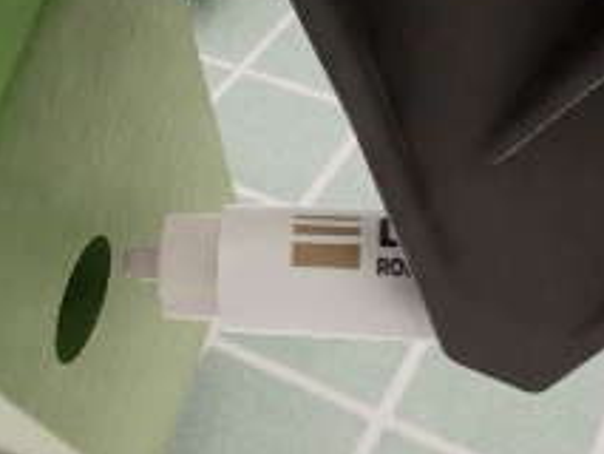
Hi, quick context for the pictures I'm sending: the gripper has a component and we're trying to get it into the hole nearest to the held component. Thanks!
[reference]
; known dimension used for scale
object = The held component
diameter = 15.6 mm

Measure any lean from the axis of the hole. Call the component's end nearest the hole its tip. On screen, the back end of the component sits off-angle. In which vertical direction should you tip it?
Down
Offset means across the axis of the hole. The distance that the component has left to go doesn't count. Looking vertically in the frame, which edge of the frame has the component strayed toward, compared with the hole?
The top edge
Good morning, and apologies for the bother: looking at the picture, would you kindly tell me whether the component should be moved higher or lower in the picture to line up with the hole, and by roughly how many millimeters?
Lower, by 5.8 mm
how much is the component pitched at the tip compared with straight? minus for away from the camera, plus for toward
+2°
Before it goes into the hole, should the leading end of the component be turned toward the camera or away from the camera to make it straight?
away
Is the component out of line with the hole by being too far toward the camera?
No
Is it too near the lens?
No
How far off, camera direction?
2.0 mm too far from the camera.
